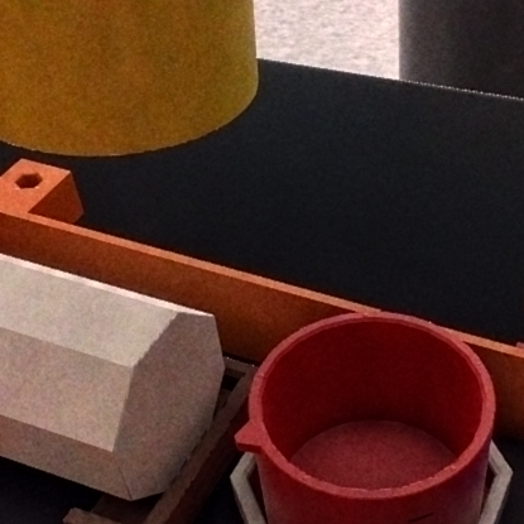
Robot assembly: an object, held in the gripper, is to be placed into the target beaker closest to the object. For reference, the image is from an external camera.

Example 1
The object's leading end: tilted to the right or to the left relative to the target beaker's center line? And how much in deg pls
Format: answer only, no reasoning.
3° left

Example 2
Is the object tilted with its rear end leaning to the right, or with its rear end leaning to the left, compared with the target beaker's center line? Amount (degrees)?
3° right

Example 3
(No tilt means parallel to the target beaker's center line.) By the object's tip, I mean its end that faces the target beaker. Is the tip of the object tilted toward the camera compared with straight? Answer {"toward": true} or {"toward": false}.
{"toward": true}

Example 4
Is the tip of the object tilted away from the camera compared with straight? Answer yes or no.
no

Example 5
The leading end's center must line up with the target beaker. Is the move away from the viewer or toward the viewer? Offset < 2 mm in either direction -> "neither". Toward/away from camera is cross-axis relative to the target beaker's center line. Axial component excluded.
toward
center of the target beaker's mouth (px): [372, 396]
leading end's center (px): [113, 83]
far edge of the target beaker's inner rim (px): [355, 318]
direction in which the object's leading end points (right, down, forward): [-0.06, 0.70, 0.72]
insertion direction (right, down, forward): [-0.02, 0.65, 0.76]
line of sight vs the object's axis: 64°
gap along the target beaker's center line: 73 mm
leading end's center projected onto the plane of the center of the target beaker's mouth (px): [186, 375]
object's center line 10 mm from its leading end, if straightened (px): [98, 24]
